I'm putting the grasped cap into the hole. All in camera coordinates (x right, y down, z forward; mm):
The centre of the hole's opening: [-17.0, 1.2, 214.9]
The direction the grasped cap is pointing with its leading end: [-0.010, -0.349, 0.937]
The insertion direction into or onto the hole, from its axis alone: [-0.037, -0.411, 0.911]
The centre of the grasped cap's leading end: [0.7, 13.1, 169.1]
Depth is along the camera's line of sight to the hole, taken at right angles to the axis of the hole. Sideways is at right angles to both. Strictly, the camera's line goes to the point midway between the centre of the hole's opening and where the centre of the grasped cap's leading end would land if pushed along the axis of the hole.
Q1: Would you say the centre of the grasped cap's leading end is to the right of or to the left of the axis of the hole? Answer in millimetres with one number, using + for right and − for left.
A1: +16
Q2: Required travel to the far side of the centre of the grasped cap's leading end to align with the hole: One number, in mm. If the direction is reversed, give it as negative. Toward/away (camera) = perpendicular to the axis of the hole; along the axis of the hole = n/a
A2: +8
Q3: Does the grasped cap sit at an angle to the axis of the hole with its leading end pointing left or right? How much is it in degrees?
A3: right, 2°
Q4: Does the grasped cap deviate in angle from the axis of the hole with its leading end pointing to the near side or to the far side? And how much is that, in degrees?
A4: far side, 4°
